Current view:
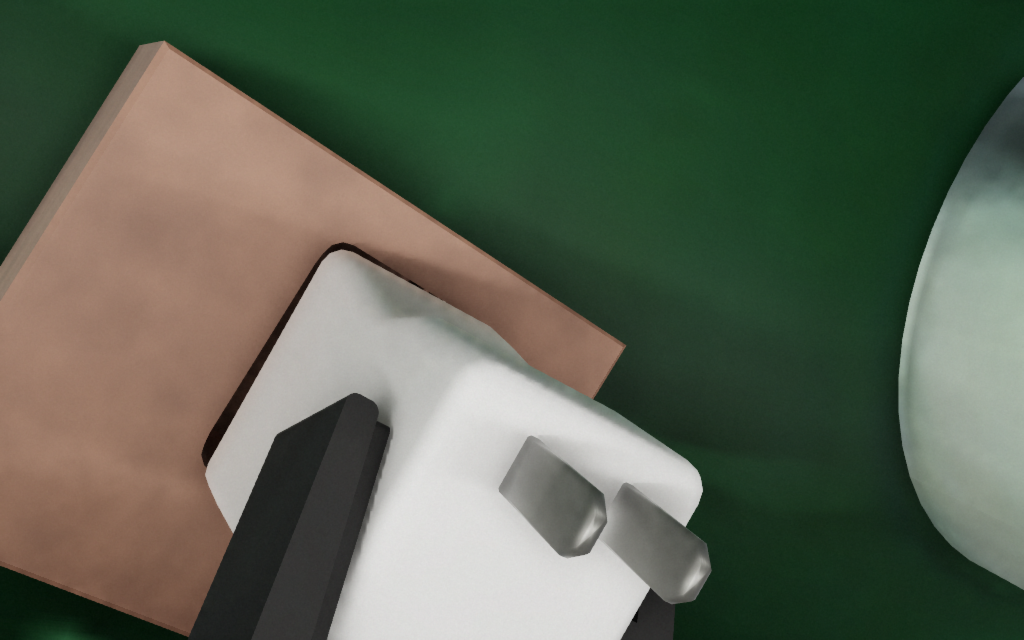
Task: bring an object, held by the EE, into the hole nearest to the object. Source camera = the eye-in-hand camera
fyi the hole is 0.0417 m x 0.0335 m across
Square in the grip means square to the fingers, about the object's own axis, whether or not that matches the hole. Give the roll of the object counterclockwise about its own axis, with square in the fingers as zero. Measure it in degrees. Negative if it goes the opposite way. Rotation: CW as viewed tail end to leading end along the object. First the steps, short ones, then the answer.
Across its leading end, its midline runs from [291, 516] to [419, 288]
Square in the fingers, that would run from [287, 514] to [423, 291]
So it's rolled about 2° counterclockwise
Final answer: +2

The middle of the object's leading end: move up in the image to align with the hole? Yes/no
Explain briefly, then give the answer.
Leading end at [355, 402], hole at [352, 395]
Gap along the axis ≈ 7.0 mm
Pushed straight in, it lands at [344, 389]
Its miss has a component of 6.7 px up in the image
Scale that way ≈ 5.91 px/mm
Offset = 6.7 / 5.91 = 1.1 mm
Final answer: No

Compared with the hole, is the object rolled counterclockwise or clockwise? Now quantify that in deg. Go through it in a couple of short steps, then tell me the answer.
Across its leading end, its midline runs from [291, 516] to [419, 288]
Matched to the hole, that would run from [285, 513] to [425, 292]
So it's rolled about 3° counterclockwise
Final answer: Counterclockwise, 3°

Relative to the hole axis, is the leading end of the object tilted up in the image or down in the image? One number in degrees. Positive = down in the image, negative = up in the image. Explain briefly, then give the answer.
Leading end at [355, 402]
50 mm back along its center line: [463, 540]
If it were straight, that would be at [469, 533]
The difference has a component of 5.7 px down in the image
At about 8.21 px/mm, that's 5.7 / 8.21 = 0.7 mm
Its tail end leans asin(0.7 / 50) = 1° that way, so its leading end points up in the image
Final answer: -1

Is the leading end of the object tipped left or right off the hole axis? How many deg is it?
Right, 1°
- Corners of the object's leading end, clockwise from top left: [330, 240], [501, 333], [377, 550], [196, 478]
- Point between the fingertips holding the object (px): [484, 504]
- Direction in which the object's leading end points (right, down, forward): [-0.38, -0.24, 0.90]
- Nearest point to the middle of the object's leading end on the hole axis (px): [363, 408]
